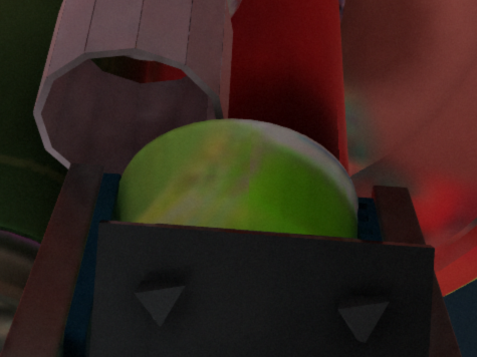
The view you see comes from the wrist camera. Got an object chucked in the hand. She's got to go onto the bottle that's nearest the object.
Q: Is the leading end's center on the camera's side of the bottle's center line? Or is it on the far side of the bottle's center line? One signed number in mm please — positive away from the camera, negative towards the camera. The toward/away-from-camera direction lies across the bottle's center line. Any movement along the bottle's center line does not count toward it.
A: 2

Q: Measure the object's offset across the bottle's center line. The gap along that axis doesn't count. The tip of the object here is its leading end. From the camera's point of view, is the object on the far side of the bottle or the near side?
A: The far side

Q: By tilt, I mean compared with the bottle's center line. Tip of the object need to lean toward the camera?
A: No
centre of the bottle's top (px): (129, 123)
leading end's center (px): (236, 203)
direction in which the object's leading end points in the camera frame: [0.09, -0.63, 0.77]
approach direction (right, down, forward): [0.09, -0.61, 0.79]
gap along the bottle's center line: 14 mm
